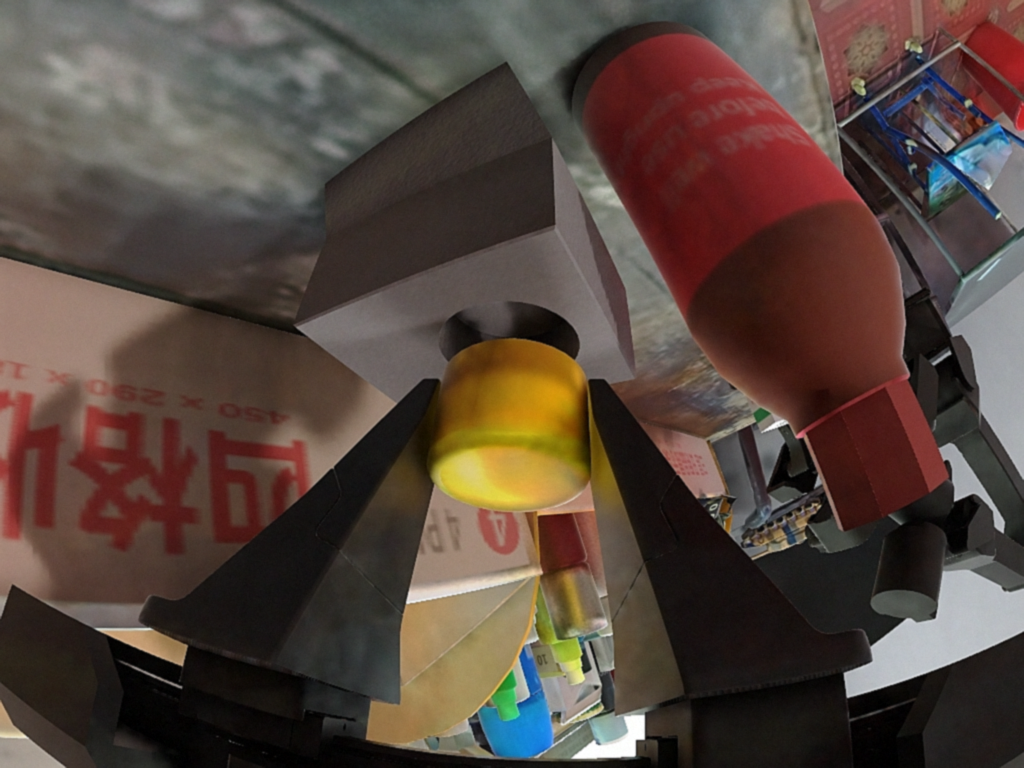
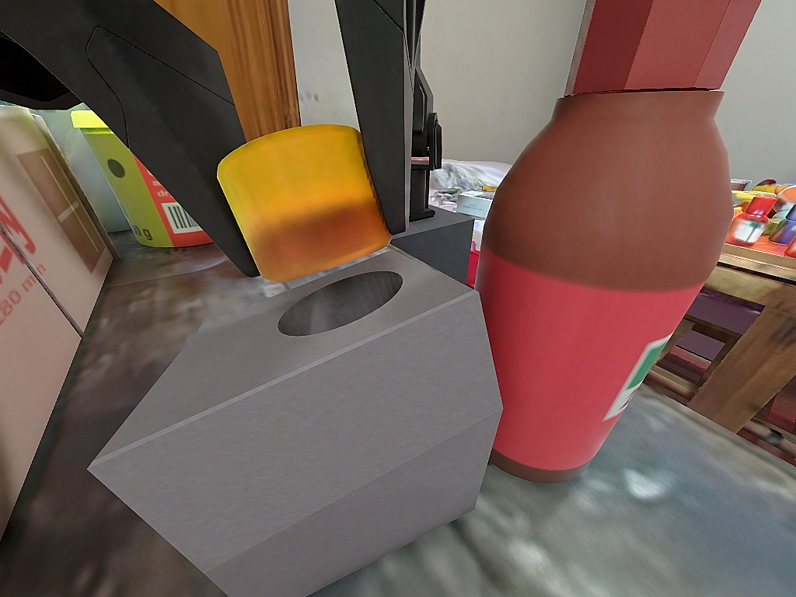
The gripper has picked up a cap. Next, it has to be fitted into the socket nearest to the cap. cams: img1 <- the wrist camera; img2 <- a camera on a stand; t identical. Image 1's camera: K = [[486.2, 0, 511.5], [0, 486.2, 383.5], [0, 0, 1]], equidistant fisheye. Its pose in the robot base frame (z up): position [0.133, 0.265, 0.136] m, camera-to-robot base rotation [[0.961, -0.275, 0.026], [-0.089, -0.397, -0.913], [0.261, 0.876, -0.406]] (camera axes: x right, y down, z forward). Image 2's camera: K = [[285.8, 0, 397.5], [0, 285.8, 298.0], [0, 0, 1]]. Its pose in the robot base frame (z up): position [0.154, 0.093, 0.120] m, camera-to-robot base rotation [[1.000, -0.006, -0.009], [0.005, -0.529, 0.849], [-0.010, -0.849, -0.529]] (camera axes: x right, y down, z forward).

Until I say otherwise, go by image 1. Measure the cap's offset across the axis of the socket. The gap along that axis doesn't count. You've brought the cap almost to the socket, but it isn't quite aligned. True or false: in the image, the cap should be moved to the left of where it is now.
True

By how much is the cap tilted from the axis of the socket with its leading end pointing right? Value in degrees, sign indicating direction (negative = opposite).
1

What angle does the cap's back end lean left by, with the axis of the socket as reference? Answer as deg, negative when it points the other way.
1

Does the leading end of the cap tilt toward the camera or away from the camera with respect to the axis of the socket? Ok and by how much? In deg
8 degrees away

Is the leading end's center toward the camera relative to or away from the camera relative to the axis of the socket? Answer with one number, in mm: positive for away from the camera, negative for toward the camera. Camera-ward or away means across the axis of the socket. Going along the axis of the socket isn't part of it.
0
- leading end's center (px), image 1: (514, 382)
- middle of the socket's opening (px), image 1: (508, 347)
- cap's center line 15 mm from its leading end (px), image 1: (511, 436)
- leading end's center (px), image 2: (333, 261)
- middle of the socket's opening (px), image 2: (341, 298)
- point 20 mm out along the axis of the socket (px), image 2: (310, 226)
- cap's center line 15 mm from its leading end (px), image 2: (311, 202)
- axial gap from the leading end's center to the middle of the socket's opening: 10 mm
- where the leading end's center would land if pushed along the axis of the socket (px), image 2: (347, 296)
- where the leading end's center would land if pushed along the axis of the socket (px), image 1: (516, 347)

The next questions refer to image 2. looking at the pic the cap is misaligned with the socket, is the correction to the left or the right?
to the left

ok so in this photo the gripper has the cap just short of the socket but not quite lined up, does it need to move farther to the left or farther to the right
farther to the left
